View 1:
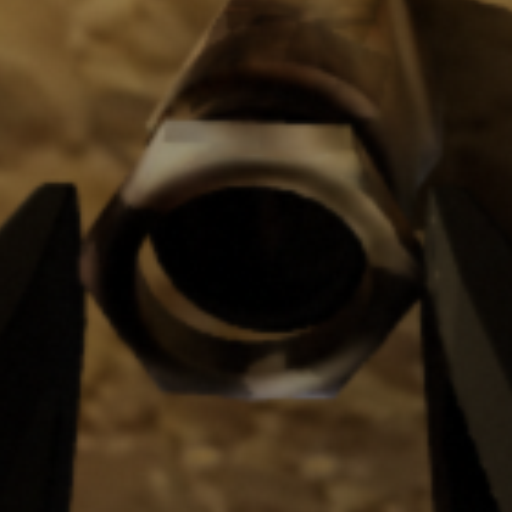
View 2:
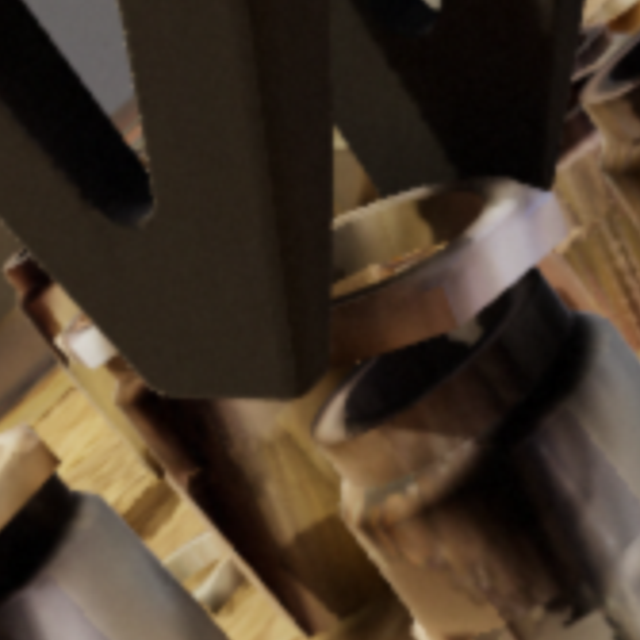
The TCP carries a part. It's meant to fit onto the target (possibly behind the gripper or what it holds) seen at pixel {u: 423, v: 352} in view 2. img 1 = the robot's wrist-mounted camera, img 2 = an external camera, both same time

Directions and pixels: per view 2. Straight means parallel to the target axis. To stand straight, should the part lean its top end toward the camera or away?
away

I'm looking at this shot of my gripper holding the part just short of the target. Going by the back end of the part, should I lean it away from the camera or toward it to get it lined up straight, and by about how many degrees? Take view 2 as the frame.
Away from the camera, 3°

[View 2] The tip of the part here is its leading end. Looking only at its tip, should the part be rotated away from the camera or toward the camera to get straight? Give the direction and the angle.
Toward the camera, 3°

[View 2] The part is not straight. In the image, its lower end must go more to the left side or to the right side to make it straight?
right

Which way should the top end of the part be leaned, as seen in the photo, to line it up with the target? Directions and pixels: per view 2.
Left
